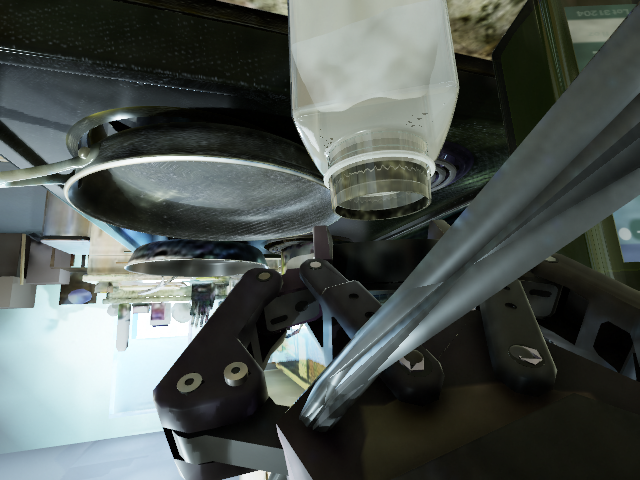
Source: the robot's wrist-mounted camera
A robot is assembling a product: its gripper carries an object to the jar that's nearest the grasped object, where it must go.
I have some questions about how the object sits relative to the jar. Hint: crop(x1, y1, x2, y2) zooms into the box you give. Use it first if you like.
crop(290, 100, 510, 320)
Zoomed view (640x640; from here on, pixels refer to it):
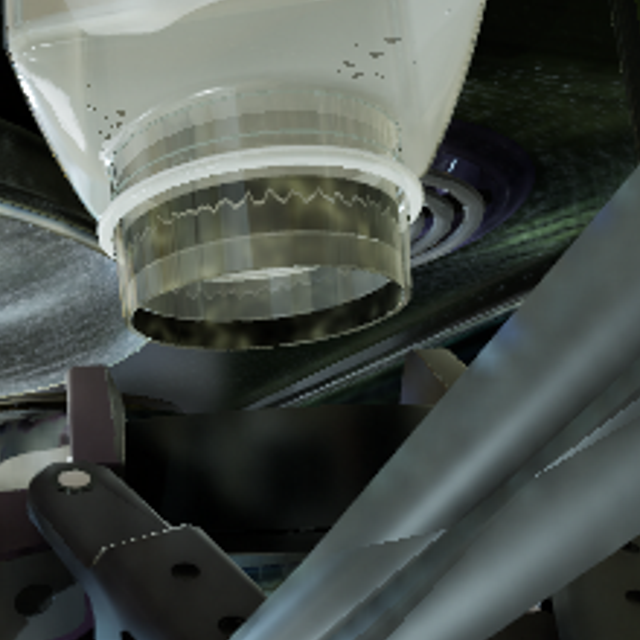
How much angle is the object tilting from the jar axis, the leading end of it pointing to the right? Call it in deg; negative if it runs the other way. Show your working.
Leading end at (275, 419)
10 mm back along its center line: (279, 482)
If it were straight, that would be at (281, 481)
The difference has a component of 2.0 px to the left
At about 6.43 px/mm, that's 2.0 / 6.43 = 0.3 mm
Its tail end leans asin(0.3 / 10) = 2° that way, so its leading end points to the right
Answer: 2
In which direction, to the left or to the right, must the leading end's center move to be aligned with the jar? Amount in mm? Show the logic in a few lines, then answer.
Leading end at (275, 419), jar at (264, 313)
Gap along the axis ≈ 20.2 mm
Pushed straight on, it lands at (264, 298)
Its miss has a component of 1.5 px to the right
Scale that way ≈ 6.05 px/mm
Offset = 1.5 / 6.05 = 0.2 mm
Answer: 0.2 mm left
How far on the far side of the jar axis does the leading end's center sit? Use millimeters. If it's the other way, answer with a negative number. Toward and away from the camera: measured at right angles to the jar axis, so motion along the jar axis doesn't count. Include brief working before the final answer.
Leading end at (275, 419), jar at (264, 313)
Gap along the axis ≈ 20.2 mm
Pushed straight on, it lands at (264, 298)
Its miss has a component of 14.2 px nearer to the camera
Scale that way ≈ 1.73 px/mm
Offset = 14.2 / 1.73 = 8.2 mm
Answer: -8.2
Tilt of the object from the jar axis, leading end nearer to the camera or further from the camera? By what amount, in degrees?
7 degrees nearer
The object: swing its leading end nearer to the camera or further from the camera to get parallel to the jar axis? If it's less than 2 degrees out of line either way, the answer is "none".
Further
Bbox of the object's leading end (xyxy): [104, 403, 457, 430]
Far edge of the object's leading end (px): (276, 427)
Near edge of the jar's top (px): (260, 266)
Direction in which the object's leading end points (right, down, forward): [-0.04, -1.00, 0.08]
